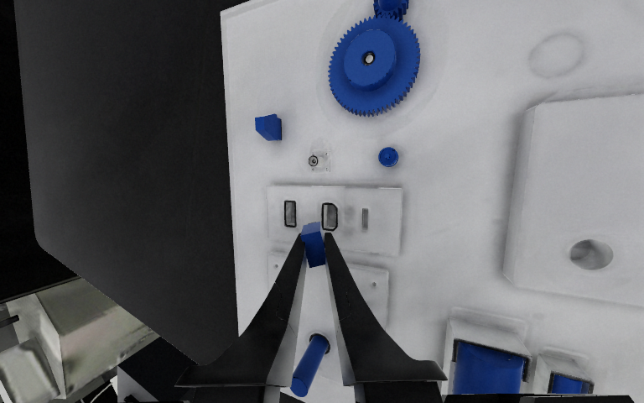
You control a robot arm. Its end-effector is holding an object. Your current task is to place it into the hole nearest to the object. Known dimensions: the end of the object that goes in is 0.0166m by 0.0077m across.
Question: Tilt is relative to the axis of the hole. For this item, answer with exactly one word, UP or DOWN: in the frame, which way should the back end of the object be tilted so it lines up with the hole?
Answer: UP

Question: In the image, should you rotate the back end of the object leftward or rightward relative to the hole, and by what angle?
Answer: Leftward, 21°

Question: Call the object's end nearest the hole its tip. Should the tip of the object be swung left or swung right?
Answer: It should be swung right.

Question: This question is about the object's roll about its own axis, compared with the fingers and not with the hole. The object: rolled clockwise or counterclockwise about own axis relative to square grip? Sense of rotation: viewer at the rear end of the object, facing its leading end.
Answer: Counterclockwise

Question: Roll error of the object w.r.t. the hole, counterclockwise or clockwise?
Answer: Counterclockwise

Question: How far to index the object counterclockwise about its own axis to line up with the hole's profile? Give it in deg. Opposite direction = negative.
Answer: -13

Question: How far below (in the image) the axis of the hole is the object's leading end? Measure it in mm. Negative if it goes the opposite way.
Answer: +6

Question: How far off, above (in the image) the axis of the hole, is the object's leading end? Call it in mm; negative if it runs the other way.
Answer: -6

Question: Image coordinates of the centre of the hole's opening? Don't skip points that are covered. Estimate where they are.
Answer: (329, 217)

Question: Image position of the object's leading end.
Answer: (316, 233)

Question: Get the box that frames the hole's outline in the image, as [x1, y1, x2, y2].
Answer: [323, 204, 335, 229]

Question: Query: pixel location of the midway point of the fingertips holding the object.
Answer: (314, 236)

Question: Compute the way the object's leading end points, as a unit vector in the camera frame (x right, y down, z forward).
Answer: [0.00, -0.21, 0.98]

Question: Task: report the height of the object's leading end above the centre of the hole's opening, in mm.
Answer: 26 mm

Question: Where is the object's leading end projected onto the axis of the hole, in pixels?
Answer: (317, 224)

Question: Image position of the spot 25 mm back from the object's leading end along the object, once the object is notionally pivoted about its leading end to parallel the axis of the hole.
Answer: (299, 244)

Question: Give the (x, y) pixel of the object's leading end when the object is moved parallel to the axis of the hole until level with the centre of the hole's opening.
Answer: (328, 224)
